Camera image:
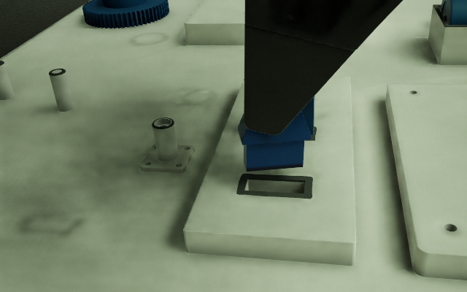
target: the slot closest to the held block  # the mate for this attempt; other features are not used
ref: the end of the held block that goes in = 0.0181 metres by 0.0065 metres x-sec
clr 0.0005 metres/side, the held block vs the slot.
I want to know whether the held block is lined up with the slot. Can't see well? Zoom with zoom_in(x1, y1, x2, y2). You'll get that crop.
zoom_in(210, 120, 320, 230)
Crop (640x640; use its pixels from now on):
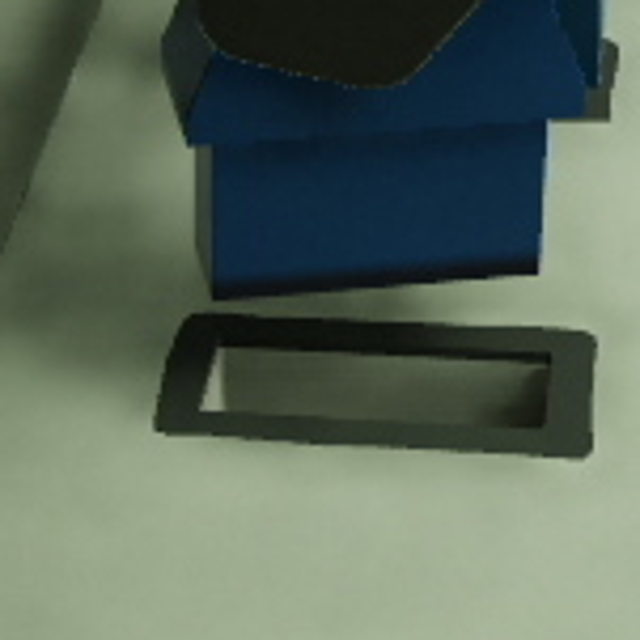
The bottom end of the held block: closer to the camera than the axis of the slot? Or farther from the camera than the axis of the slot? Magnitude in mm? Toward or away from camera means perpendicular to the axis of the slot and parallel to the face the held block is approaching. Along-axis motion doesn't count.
farther, 2 mm
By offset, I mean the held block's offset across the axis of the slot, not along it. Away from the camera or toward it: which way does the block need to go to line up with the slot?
toward
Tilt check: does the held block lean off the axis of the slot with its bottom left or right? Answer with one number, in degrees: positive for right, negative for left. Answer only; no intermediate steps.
-2
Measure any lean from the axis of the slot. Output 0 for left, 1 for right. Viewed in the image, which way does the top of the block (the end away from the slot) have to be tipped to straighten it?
0
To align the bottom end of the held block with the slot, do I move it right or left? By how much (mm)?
0 mm
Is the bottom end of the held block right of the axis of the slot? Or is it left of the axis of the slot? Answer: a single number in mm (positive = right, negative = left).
0
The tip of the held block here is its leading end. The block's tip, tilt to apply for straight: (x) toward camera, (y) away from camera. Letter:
y
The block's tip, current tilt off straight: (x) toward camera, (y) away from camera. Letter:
x
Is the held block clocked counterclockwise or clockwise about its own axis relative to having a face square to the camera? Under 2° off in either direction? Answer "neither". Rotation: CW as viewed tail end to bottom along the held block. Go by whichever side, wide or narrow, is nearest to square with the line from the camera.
counterclockwise
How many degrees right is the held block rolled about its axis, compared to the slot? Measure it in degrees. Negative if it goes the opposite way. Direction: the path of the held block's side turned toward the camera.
18
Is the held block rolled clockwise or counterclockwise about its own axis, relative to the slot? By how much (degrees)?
counterclockwise, 18°
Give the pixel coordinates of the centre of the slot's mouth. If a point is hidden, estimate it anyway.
[376, 381]
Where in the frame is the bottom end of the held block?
[365, 258]
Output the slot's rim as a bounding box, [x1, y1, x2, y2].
[195, 335, 554, 431]
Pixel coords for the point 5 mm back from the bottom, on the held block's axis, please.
[367, 179]
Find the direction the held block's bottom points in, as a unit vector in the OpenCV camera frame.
[0.02, 0.89, 0.47]
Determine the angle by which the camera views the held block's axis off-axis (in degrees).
60°
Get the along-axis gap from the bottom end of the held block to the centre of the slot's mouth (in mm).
7 mm
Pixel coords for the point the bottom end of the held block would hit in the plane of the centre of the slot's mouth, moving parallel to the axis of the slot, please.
[367, 363]
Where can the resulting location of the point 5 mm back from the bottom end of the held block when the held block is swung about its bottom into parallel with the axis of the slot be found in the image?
[363, 181]
